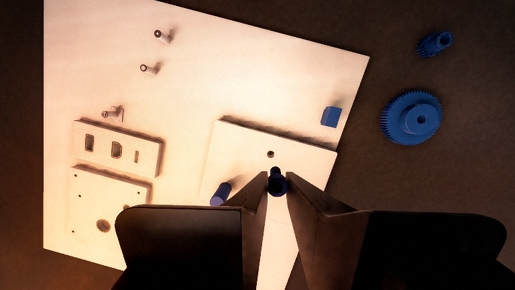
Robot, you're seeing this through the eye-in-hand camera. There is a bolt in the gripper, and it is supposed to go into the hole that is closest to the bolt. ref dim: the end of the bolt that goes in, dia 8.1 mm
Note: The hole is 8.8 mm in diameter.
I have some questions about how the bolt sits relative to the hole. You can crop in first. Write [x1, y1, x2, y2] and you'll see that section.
[230, 110, 330, 210]
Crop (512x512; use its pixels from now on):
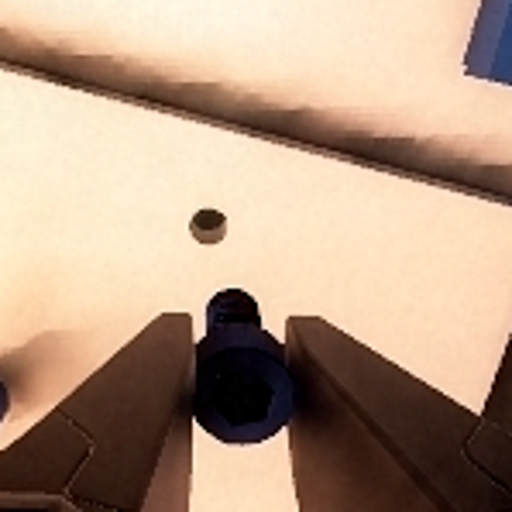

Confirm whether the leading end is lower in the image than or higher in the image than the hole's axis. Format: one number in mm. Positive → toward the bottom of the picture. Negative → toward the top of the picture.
-5

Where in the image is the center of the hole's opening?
(209, 226)

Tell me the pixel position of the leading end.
(232, 312)

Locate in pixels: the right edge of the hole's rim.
(228, 226)

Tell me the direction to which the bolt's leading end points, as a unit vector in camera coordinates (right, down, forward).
[0.06, -0.19, 0.98]

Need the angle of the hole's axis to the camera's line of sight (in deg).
14

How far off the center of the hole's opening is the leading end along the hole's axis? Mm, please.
Unclear from nearly end-on: probably 58 to 80 mm. A side view would settle it.

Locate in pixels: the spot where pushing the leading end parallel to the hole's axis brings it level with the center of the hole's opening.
(218, 204)

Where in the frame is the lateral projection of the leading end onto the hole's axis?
(216, 345)

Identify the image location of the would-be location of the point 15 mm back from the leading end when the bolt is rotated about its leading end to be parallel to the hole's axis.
(236, 351)
